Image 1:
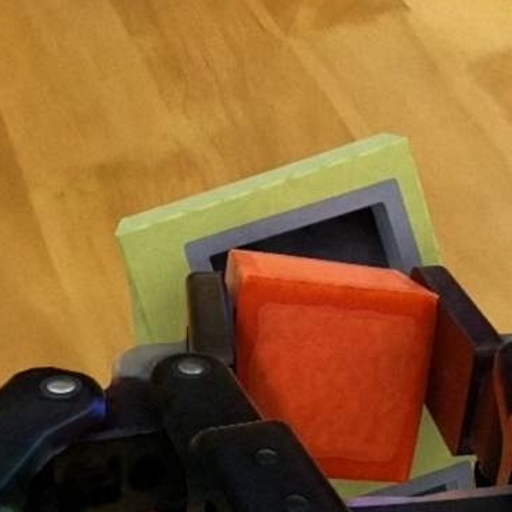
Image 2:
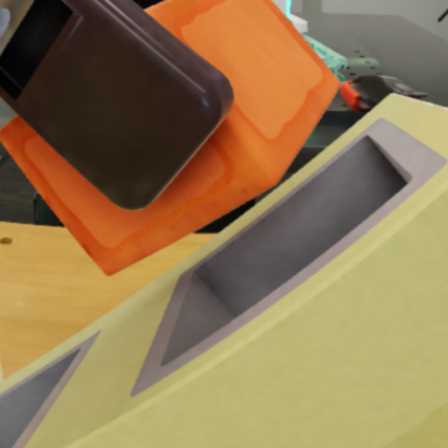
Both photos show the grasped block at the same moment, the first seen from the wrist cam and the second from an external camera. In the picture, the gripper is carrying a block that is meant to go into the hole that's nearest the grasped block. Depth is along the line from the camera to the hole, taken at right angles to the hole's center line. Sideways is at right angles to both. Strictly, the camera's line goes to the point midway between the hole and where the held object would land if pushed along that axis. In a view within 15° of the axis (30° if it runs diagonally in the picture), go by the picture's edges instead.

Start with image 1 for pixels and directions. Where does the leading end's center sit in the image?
(302, 345)
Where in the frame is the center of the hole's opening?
(322, 314)
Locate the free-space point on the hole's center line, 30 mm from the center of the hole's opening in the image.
(348, 354)
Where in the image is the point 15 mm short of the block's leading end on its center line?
(315, 364)
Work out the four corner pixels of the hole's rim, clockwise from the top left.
(206, 256), (384, 197), (431, 367), (260, 426)
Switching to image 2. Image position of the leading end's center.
(231, 180)
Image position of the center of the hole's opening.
(282, 235)
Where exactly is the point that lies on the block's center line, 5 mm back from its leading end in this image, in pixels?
(212, 157)
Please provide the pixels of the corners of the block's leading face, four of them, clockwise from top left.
(199, 179), (343, 83), (283, 181), (105, 280)
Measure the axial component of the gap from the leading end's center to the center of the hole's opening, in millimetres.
11
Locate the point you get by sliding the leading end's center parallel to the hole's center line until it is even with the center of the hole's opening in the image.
(273, 230)
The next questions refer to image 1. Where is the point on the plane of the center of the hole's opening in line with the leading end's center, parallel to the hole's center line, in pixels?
(295, 331)
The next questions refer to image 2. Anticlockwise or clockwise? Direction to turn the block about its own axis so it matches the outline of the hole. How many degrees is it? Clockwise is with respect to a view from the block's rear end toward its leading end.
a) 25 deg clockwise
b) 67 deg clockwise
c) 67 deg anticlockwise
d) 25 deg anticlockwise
d
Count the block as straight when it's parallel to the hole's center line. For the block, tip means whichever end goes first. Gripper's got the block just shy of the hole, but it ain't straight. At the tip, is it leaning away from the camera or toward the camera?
Away
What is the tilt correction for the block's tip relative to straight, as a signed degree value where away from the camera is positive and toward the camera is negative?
-3°
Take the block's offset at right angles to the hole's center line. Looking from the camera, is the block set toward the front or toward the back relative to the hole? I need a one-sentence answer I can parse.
It is set toward the back.
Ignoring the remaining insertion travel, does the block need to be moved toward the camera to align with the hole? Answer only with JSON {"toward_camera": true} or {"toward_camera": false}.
{"toward_camera": true}
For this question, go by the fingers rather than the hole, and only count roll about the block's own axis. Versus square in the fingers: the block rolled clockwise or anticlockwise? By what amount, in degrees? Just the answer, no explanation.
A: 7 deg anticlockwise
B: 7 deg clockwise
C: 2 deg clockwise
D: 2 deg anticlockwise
B
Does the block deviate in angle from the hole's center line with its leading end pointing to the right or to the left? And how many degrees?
1 deg left
